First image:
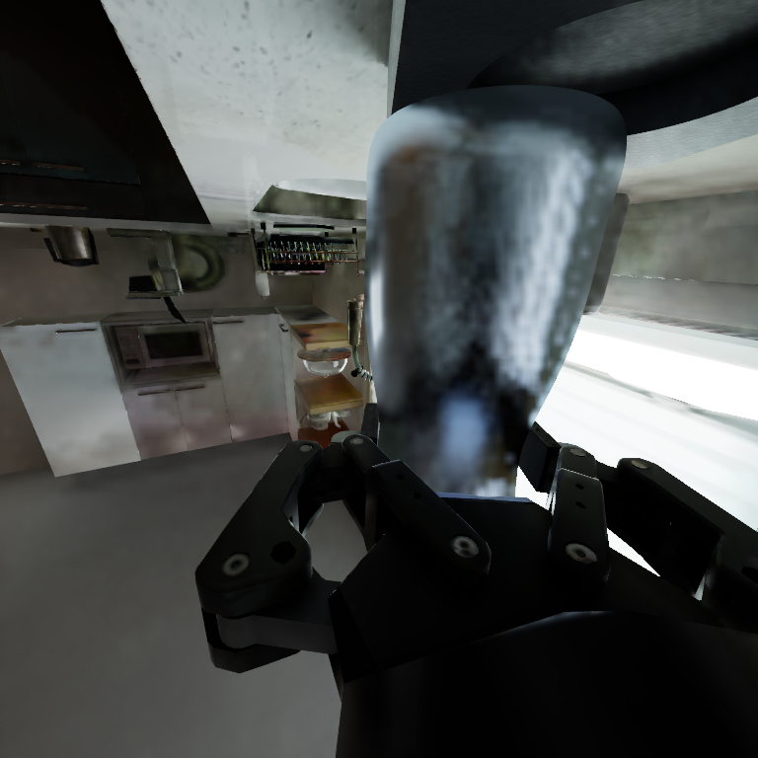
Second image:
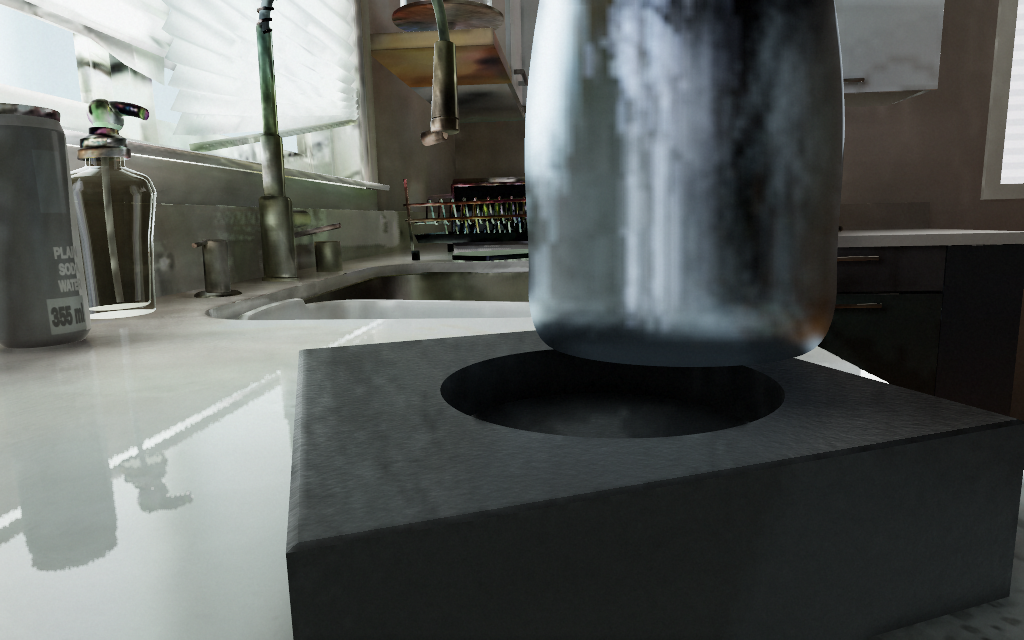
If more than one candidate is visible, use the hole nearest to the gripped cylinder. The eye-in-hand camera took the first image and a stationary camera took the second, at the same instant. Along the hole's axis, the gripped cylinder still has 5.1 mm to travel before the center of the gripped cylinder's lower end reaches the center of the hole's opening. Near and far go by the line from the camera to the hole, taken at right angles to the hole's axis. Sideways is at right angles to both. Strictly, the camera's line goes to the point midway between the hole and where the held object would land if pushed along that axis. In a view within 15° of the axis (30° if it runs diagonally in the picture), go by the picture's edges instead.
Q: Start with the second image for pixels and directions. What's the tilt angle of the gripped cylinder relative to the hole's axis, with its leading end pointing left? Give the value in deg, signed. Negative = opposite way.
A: 0
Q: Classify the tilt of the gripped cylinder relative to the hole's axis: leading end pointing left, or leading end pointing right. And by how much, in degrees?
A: 0 deg
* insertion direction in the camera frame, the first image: [0.02, -0.93, -0.37]
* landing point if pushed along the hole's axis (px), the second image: x=672, y=359
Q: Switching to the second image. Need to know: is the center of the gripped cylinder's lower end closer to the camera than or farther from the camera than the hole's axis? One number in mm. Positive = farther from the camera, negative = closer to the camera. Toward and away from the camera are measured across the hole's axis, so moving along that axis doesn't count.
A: 26.8
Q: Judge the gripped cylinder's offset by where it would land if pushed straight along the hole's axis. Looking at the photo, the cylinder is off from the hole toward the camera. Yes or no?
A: No
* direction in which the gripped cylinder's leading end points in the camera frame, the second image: [0.03, 0.99, 0.13]
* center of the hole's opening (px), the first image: x=605, y=97
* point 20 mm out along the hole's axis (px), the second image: x=605, y=302
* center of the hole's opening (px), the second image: x=605, y=381
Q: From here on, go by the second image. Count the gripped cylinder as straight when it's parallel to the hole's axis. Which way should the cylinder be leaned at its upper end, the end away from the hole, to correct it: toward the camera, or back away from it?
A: Toward the camera
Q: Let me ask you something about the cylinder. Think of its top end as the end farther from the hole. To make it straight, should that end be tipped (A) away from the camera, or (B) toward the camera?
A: B
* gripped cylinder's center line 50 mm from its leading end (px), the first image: x=467, y=284
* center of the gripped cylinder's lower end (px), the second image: x=672, y=341
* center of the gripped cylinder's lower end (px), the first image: x=488, y=132
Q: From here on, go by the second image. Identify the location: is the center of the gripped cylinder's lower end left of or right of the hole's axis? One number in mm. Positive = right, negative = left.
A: 17.7
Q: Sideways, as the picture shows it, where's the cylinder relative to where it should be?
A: Too far right
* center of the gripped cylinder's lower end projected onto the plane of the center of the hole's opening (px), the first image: x=491, y=113
